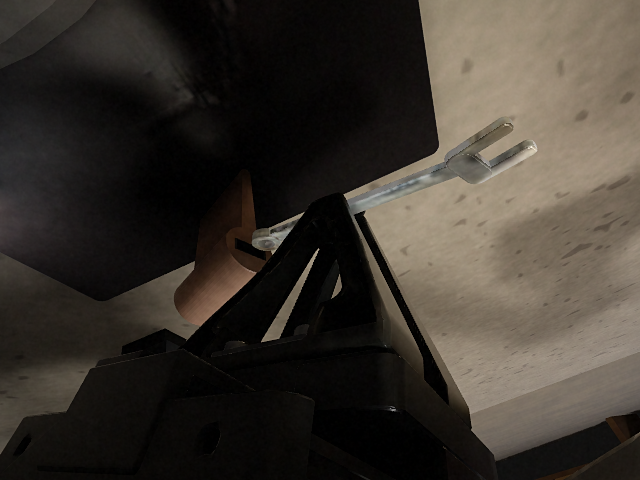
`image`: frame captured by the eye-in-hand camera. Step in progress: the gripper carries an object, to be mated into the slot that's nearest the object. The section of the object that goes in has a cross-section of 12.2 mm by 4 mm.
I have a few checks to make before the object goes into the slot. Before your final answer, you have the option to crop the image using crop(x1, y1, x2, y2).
crop(210, 180, 310, 280)
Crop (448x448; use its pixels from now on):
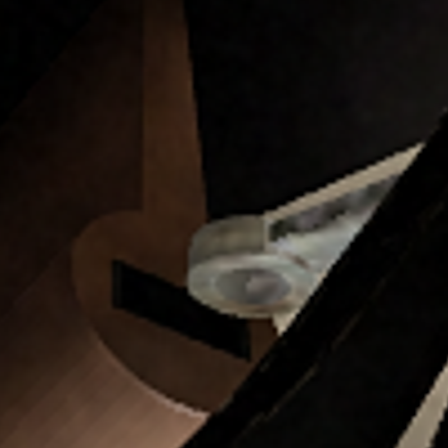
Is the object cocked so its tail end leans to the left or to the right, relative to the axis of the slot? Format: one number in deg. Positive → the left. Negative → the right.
-19
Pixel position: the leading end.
(205, 286)
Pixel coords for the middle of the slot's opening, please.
(182, 310)
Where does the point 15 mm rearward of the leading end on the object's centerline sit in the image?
(326, 241)
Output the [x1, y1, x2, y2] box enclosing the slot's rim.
[121, 264, 242, 356]
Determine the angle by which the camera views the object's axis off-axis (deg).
52°
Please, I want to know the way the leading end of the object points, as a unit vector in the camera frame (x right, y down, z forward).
[-0.83, 0.29, 0.48]
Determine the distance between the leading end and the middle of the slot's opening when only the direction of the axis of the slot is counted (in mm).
4.0 mm
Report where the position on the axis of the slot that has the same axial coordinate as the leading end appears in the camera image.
(205, 287)
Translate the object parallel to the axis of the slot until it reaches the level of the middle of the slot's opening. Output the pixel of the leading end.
(182, 310)
